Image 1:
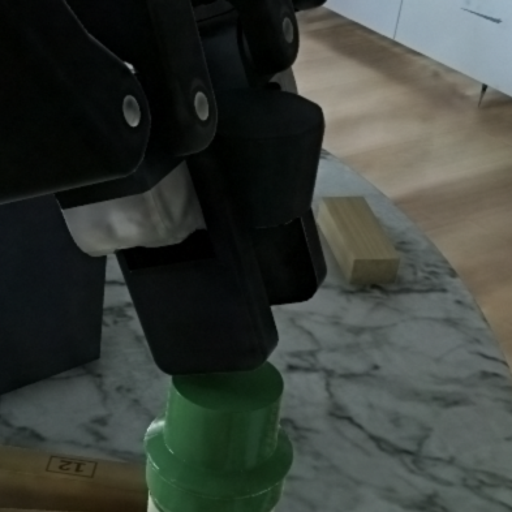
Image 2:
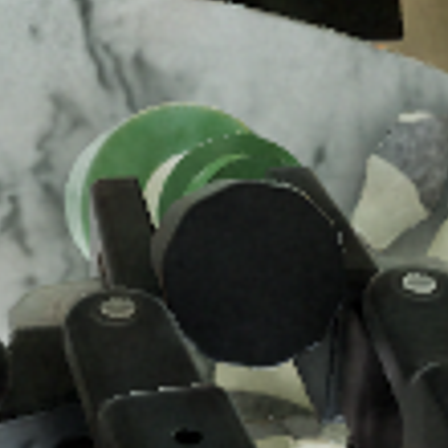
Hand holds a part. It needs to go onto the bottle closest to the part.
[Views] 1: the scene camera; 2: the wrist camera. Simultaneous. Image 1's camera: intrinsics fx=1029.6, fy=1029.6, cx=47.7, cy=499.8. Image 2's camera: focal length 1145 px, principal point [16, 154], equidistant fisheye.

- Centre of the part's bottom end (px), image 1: [243, 198]
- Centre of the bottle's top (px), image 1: [227, 378]
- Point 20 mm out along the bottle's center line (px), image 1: [240, 279]
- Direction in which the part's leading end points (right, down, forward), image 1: [0.02, 0.74, 0.67]
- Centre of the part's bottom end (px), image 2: [232, 267]
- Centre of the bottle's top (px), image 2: [257, 219]
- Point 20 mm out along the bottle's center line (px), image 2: [286, 224]
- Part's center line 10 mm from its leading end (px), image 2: [247, 274]
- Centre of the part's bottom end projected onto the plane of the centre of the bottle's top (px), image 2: [198, 253]
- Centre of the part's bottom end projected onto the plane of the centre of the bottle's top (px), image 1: [224, 345]

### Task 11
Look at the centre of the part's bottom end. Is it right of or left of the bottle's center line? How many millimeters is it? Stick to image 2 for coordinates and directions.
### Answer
9.3 mm left

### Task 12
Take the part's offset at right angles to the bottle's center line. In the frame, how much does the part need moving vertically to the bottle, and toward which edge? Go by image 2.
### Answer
5.2 mm, toward the top edge
